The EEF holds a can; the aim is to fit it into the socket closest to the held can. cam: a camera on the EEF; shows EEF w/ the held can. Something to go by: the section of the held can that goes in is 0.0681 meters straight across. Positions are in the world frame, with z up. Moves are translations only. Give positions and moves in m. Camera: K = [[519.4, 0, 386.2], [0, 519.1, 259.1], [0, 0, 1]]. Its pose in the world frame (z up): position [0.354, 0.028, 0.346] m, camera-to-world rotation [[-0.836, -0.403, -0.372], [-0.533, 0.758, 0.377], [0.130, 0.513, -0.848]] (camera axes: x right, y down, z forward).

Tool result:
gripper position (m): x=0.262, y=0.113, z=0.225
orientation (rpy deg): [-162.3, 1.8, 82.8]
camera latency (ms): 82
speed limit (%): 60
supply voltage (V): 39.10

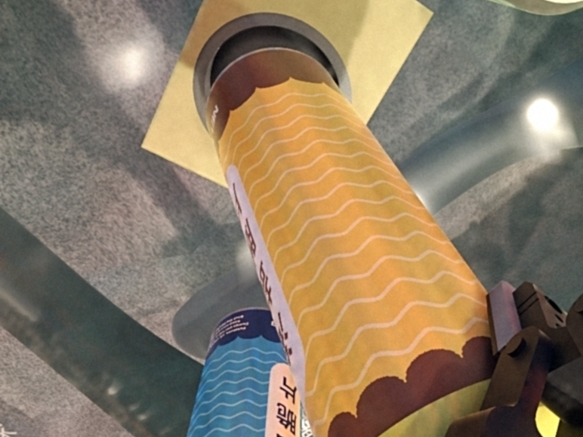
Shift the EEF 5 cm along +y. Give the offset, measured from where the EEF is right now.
x=0.000, y=0.050, z=0.000
